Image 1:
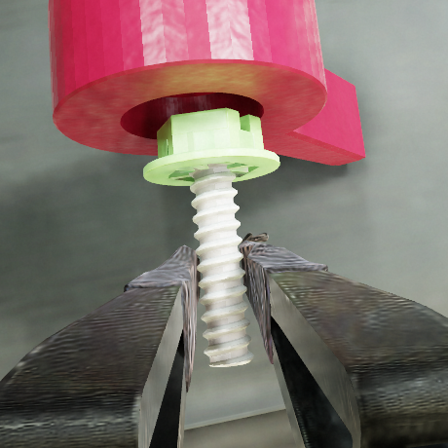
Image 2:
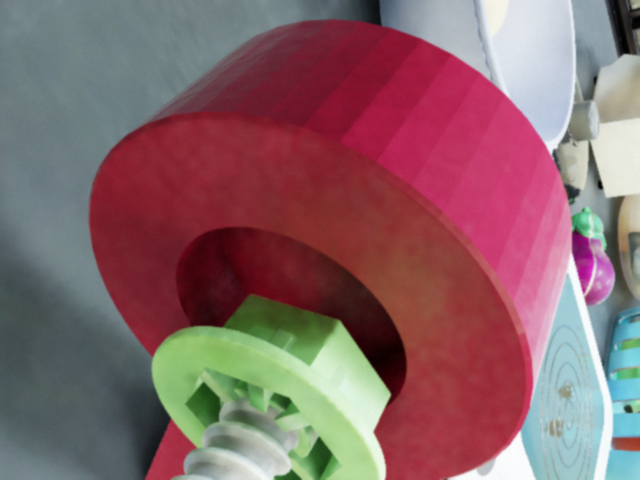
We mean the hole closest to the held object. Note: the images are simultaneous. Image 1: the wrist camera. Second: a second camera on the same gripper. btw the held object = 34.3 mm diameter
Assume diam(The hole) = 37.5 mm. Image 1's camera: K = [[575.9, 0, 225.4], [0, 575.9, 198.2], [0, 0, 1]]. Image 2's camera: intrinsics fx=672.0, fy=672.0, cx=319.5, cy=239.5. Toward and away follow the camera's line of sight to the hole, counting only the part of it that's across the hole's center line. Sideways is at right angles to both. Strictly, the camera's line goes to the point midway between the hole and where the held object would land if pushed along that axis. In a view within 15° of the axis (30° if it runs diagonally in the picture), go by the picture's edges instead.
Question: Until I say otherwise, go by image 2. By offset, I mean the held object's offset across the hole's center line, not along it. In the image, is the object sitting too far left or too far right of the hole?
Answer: Right
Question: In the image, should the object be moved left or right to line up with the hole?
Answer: Left
